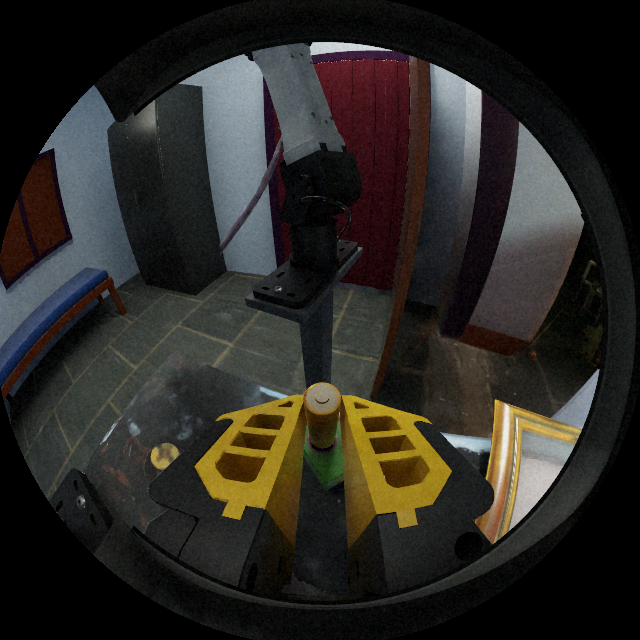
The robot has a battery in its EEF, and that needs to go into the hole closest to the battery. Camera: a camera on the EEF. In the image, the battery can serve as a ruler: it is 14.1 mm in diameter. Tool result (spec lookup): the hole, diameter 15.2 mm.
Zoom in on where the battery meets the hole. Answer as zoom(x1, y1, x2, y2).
zoom(280, 380, 380, 480)
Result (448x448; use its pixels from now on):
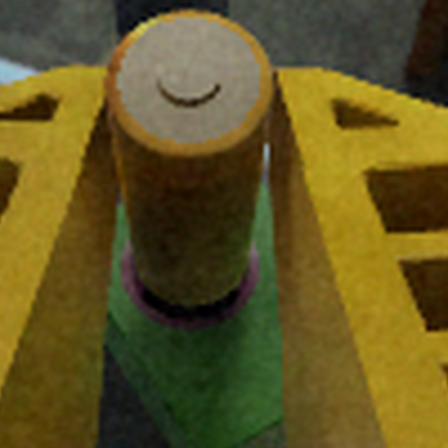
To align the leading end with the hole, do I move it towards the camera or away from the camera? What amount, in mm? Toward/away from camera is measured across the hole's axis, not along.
0 mm
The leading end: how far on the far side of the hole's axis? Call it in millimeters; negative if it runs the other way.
0
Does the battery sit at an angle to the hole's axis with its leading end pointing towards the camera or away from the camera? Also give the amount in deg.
away, 3 degrees
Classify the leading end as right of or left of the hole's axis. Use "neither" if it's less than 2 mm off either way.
neither
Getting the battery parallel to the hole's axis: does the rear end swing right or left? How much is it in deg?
0 degrees
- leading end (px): (191, 254)
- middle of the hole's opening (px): (189, 266)
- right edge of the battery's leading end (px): (248, 252)
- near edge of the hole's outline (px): (190, 320)
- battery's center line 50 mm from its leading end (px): (188, 73)
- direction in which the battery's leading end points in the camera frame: [0.01, 0.73, 0.68]
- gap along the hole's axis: 4 mm
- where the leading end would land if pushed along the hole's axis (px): (191, 265)
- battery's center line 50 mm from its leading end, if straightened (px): (188, 44)
